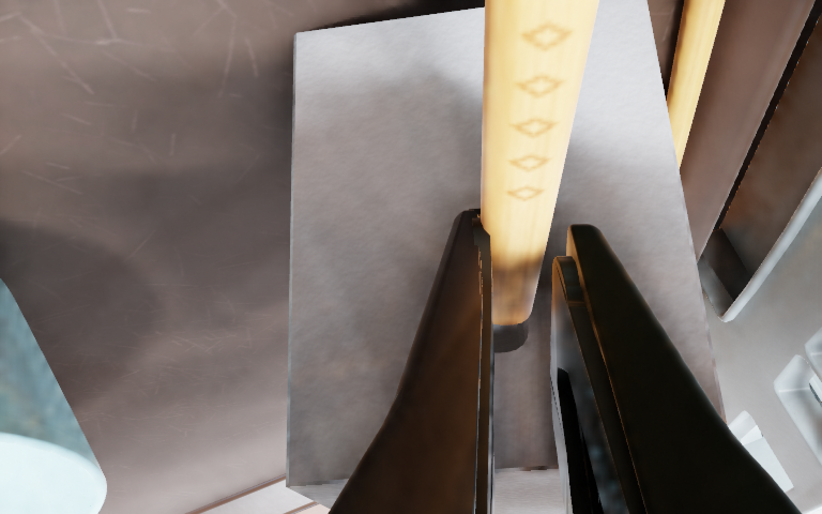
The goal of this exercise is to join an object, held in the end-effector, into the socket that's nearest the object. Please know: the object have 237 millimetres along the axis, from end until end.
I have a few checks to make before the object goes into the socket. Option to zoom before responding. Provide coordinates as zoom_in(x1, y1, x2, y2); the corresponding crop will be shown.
zoom_in(430, 230, 630, 430)
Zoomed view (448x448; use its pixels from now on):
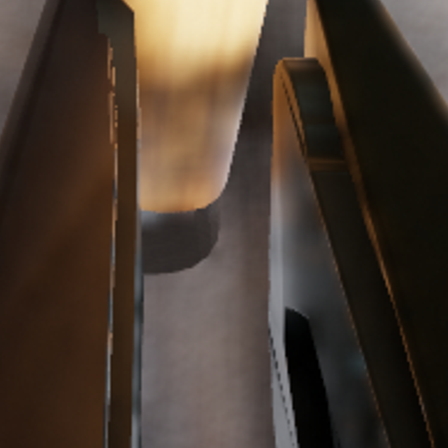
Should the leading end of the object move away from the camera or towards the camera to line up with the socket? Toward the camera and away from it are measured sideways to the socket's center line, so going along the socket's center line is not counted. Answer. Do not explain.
Towards
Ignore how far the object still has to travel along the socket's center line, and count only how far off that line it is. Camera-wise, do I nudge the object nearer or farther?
nearer
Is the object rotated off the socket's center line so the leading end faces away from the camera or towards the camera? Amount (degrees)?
Away, 1 deg
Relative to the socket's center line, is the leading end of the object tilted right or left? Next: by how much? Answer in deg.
Left, 5 deg
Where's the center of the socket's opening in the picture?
(153, 210)
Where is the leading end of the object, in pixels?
(167, 163)
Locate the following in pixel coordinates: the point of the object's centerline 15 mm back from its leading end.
(179, 68)
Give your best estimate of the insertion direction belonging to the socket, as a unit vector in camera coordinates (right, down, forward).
[0.16, 0.39, 0.91]
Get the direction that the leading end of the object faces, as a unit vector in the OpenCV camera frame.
[0.06, 0.39, 0.92]
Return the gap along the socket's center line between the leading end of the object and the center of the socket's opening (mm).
2.7 mm
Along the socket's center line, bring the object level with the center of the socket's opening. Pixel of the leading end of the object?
(170, 178)
